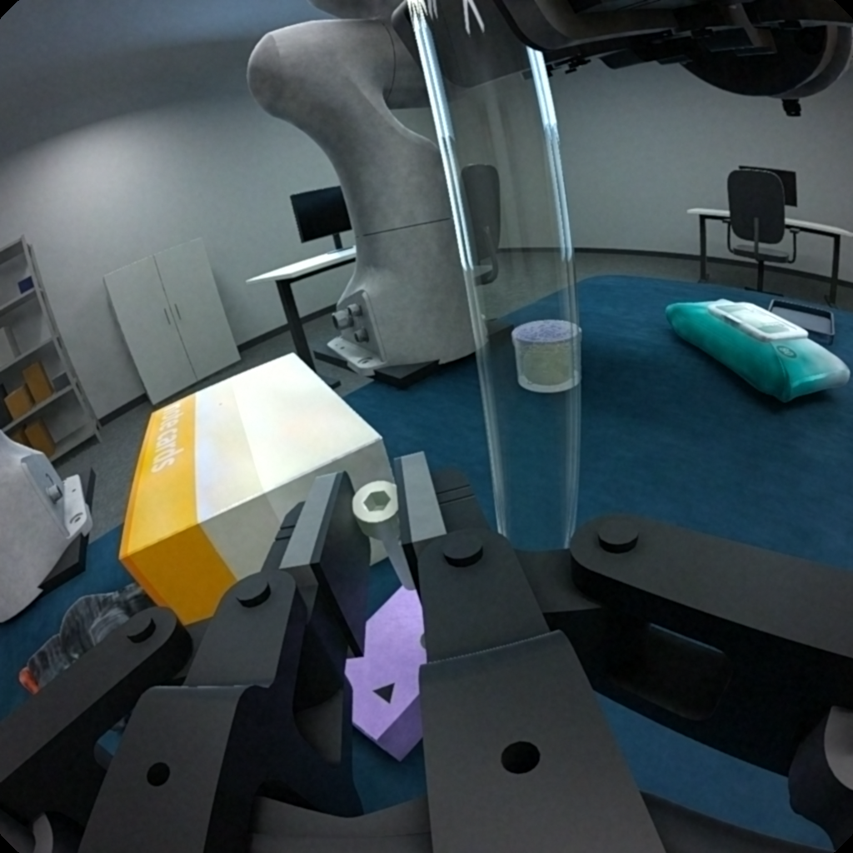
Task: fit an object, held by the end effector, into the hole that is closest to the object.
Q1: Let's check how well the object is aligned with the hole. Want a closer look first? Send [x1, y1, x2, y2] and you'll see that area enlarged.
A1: [330, 430, 560, 660]
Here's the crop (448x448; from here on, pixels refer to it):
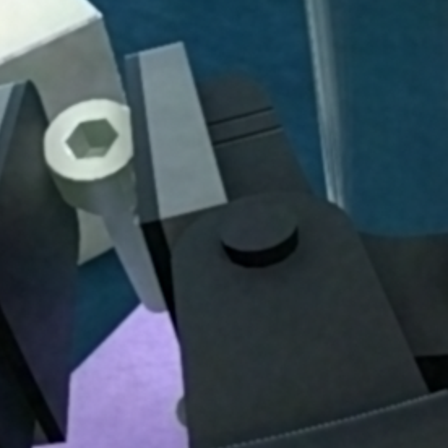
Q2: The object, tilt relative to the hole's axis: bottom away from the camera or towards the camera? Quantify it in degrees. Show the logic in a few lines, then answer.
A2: If it were straight, the object would be seen about 40° from end-on
It's seen about 28° from end-on
Its tail end leans 40 - 28 = 12° towards the camera, so its bottom points away from the camera
=> 12° away
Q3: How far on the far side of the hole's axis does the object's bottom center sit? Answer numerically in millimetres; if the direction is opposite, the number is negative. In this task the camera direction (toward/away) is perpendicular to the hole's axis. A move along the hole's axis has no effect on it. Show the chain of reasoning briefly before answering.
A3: Bottom at [159, 298], hole at [201, 408]
Gap along the axis ≈ 32.3 mm
Pushed straight in, it lands at [197, 400]
Its miss has a component of 9.2 px away from the camera
Scale that way ≈ 4.51 px/mm
Offset = 9.2 / 4.51 = 2.0 mm
=> 2.0
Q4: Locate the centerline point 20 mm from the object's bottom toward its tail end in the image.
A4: [131, 234]
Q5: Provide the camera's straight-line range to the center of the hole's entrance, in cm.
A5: 15.0 cm
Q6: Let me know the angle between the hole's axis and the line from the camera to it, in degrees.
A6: 31
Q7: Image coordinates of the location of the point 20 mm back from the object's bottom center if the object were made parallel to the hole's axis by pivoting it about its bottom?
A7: [129, 211]
